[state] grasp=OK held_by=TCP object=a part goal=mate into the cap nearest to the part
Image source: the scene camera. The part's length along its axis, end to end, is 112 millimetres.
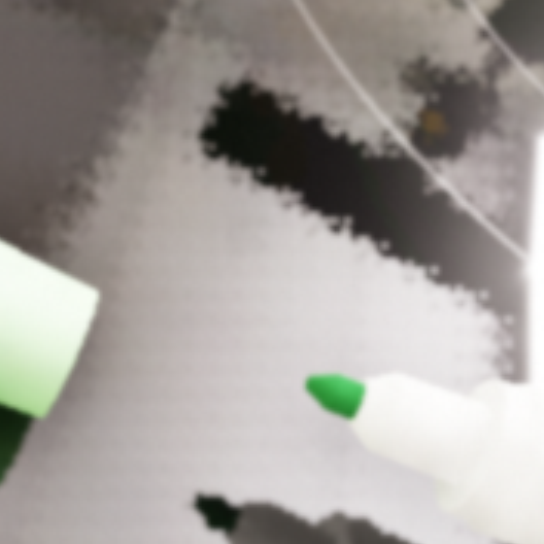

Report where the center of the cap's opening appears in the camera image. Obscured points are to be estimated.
x=69, y=354

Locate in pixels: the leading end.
x=306, y=381

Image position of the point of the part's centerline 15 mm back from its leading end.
x=433, y=430

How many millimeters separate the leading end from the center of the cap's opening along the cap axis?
25.5 mm

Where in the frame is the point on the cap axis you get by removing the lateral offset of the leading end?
x=273, y=445

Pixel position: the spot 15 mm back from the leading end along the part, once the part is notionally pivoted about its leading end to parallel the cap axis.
x=427, y=436

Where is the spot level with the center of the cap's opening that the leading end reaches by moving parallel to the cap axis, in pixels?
x=100, y=289

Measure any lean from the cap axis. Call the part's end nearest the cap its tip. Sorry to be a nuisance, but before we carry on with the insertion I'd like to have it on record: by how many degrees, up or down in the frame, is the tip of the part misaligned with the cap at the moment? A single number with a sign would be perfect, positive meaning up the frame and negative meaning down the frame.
-3°

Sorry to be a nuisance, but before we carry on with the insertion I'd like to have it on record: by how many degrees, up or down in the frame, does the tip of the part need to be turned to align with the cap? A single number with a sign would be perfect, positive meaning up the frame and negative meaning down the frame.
+3°

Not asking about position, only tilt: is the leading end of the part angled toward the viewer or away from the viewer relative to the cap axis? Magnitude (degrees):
4° away

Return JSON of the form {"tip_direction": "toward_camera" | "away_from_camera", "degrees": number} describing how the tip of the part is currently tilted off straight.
{"tip_direction": "away_from_camera", "degrees": 4}

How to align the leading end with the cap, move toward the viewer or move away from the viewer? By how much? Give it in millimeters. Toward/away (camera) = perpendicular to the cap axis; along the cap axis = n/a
Hard to tell from this view: somewhere between 7.0 mm toward and 8.0 mm away. A closer look or another angle would help.
